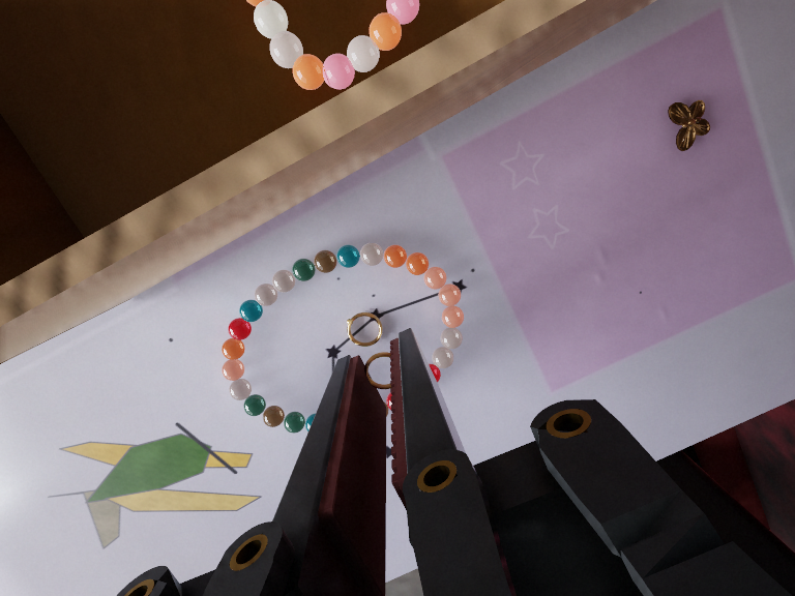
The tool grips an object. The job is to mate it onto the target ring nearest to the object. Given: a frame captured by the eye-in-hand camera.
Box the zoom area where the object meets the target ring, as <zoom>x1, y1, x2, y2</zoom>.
<zoom>320, 280, 440, 400</zoom>
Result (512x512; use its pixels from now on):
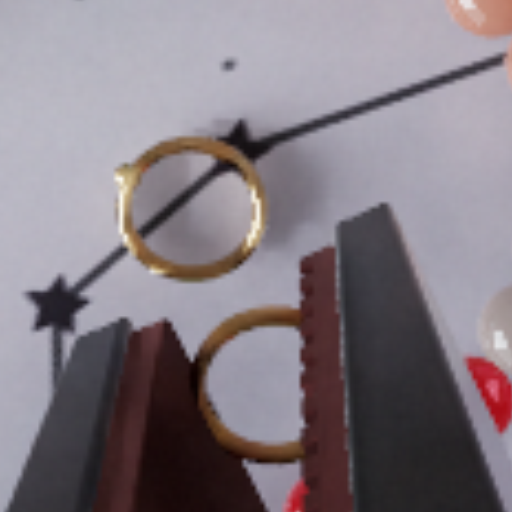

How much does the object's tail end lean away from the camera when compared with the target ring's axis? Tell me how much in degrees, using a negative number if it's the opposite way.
3

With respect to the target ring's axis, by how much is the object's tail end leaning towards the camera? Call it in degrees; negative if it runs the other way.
-3

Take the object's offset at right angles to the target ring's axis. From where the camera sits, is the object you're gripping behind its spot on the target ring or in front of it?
Behind

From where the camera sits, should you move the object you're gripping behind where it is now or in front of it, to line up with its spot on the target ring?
In front

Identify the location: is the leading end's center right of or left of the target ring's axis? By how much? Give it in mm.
right, 8 mm

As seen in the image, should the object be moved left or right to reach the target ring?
Left

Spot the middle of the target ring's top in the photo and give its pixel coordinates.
(186, 211)

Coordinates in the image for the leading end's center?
(277, 374)

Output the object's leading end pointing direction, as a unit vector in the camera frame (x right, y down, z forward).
[-0.04, -0.30, 0.95]

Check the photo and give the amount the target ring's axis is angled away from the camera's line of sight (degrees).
19°

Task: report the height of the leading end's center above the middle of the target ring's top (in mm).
17 mm

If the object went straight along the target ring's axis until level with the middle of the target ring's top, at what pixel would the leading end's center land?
(278, 291)
